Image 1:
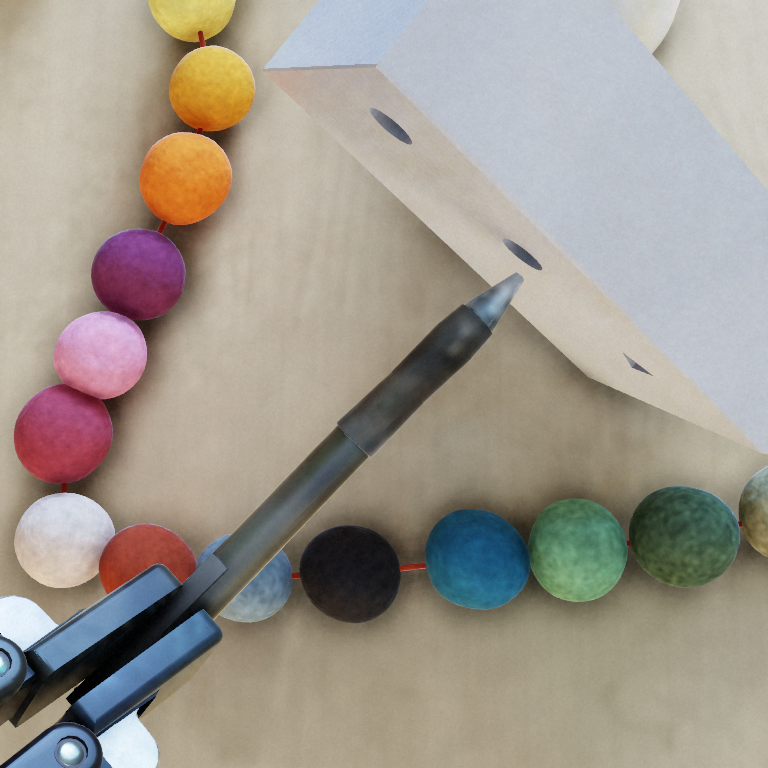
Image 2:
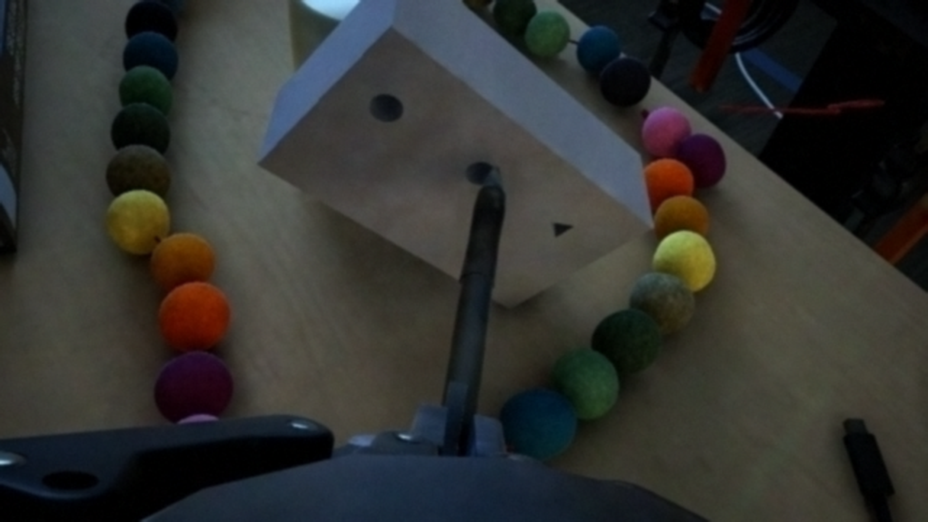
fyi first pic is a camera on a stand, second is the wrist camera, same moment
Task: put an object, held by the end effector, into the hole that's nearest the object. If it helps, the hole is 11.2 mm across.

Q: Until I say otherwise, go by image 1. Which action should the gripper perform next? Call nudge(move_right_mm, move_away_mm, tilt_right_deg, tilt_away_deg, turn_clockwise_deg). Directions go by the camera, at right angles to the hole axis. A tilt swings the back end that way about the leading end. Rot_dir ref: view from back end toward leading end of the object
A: nudge(-2.6, 9.7, 6, -1, 0)
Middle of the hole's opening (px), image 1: [522, 254]
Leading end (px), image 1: [520, 275]
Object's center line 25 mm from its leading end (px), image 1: [438, 358]
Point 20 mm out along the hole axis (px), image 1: [466, 324]
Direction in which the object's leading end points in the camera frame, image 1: [0.70, -0.71, 0.03]
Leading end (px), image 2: [496, 168]
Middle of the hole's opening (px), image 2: [480, 173]
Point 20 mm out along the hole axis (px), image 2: [480, 216]
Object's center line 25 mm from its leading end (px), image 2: [487, 222]
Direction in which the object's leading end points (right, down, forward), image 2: [0.13, -0.77, 0.63]
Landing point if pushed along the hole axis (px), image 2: [496, 155]
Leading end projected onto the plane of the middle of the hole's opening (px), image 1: [537, 254]
